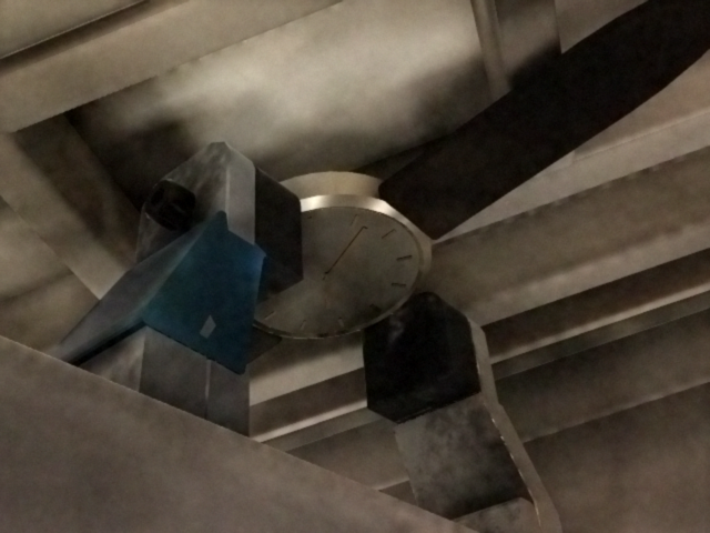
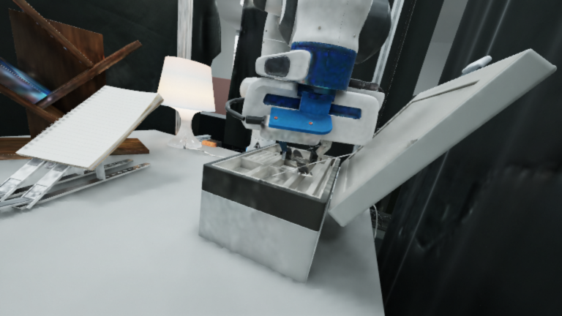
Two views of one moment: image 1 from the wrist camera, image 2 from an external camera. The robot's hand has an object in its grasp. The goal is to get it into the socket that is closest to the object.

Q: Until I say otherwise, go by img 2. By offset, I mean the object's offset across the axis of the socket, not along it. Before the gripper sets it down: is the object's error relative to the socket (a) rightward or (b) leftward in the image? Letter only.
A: a

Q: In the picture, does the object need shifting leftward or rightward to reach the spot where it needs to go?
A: It needs shifting leftward.

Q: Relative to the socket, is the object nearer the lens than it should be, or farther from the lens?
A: Nearer

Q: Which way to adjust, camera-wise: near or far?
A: Far.

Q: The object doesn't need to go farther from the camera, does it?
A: Yes, it does.
